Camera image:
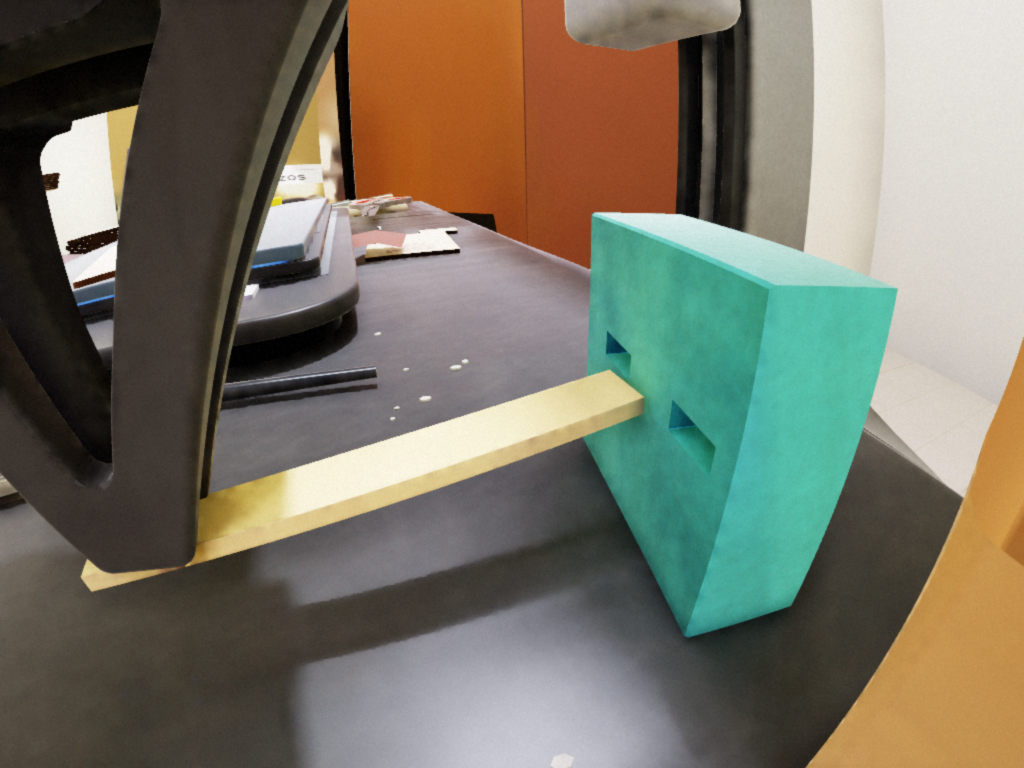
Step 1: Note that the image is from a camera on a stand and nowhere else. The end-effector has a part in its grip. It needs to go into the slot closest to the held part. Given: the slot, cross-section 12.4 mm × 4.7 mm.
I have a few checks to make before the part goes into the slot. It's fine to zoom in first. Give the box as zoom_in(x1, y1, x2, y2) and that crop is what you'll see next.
zoom_in(430, 200, 800, 570)
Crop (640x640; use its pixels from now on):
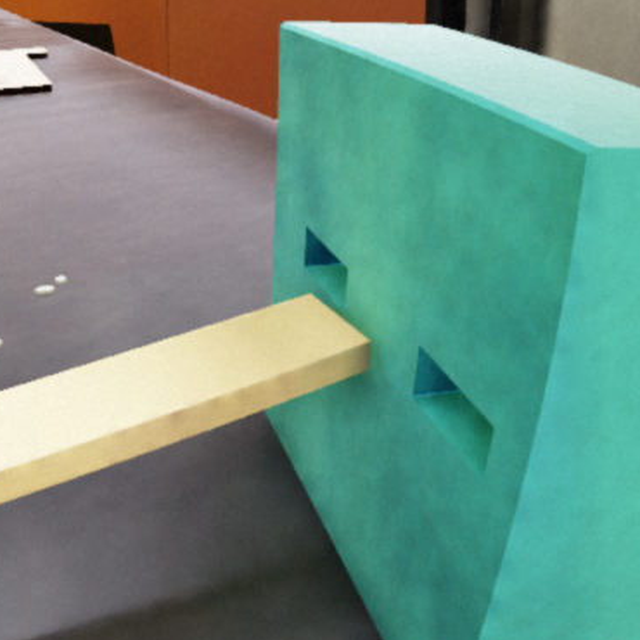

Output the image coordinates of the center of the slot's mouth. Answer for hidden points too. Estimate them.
(324, 268)

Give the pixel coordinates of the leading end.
(342, 328)

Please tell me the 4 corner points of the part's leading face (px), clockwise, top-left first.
(310, 293), (376, 338), (375, 367), (310, 319)

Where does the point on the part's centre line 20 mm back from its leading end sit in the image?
(150, 394)

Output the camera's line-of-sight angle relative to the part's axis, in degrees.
59

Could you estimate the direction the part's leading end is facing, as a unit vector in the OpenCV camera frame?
[0.91, -0.27, 0.32]

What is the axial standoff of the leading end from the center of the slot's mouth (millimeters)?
1

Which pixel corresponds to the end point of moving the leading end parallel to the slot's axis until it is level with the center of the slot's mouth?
(351, 327)

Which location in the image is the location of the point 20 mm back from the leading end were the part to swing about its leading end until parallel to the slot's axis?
(131, 347)

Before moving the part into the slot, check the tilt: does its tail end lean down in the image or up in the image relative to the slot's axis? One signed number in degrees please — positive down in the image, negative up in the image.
11

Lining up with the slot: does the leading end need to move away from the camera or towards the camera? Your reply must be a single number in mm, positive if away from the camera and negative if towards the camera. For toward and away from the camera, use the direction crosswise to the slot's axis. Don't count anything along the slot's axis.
6

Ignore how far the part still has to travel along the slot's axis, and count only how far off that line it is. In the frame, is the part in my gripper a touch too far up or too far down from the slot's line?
down

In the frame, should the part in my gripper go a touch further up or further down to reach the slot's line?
up

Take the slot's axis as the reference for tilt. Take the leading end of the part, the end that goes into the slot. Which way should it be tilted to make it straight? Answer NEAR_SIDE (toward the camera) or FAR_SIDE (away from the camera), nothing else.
NEAR_SIDE

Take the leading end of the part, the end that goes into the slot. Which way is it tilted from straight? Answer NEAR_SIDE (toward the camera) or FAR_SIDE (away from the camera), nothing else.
FAR_SIDE

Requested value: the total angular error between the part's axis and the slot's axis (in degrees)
16
